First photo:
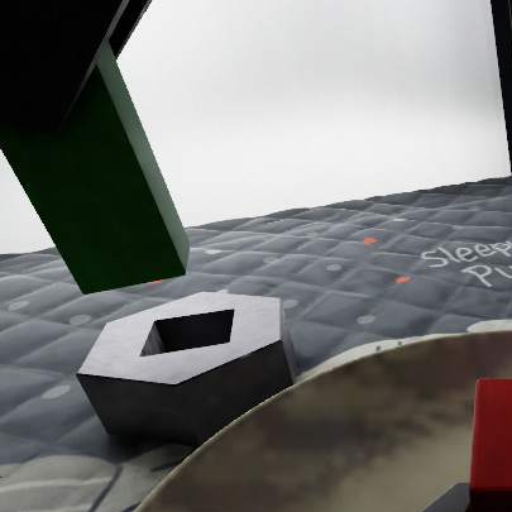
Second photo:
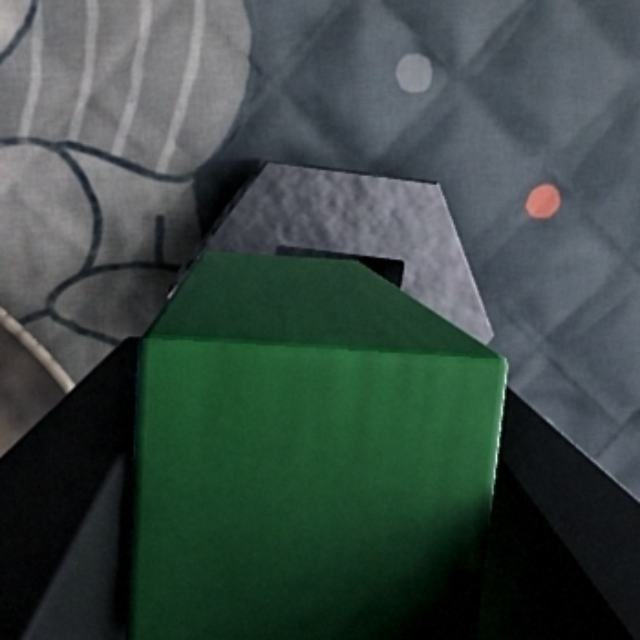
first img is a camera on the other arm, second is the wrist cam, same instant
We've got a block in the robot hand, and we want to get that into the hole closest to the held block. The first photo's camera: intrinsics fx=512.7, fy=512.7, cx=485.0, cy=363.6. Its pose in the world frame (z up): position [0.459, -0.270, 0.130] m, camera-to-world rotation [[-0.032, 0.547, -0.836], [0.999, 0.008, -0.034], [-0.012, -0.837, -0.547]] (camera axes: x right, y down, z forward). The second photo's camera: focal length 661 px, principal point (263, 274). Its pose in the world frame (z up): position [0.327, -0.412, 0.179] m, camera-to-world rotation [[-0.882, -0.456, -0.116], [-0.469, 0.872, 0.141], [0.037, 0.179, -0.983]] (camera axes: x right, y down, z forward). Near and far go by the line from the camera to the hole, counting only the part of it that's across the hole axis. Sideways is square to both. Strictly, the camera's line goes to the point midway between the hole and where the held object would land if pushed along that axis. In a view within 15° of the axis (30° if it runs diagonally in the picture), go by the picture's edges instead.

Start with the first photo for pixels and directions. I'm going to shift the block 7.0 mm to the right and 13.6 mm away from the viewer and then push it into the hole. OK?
No. Tilt the block's back end 3° to the right, pivoting on its leading end. Roll it 3° clockwise, as seen from its back end. Then make that move, and push it straight in.
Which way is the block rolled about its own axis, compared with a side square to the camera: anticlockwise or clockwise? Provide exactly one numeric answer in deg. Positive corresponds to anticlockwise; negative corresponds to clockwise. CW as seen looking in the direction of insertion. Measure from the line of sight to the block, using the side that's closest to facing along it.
-14
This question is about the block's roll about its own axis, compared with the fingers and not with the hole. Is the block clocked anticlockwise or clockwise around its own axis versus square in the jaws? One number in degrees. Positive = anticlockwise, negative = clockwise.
-1
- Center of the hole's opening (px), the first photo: (190, 331)
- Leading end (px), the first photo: (142, 268)
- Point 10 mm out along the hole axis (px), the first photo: (181, 307)
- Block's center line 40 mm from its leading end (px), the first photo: (79, 136)
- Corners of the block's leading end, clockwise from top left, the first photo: (101, 262), (191, 245), (186, 276), (82, 296)
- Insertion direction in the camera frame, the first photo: [0.01, 0.84, 0.55]
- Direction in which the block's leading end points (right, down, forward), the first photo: [0.05, 0.82, 0.58]
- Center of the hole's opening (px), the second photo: (331, 317)
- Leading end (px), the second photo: (275, 334)
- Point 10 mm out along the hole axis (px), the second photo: (338, 328)
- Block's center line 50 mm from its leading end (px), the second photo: (295, 439)
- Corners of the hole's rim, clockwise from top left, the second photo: (276, 244), (405, 260), (384, 386), (259, 372)
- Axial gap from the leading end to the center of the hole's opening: 31.7 mm
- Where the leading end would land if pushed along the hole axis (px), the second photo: (267, 296)
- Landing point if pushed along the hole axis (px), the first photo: (175, 351)
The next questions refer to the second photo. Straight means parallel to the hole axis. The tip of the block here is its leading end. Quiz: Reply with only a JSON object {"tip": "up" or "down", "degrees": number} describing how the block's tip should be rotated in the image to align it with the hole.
{"tip": "up", "degrees": 3}
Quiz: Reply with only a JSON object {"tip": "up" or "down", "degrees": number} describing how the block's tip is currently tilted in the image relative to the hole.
{"tip": "down", "degrees": 3}
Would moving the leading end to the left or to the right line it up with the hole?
Right
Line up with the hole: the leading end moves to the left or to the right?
Right
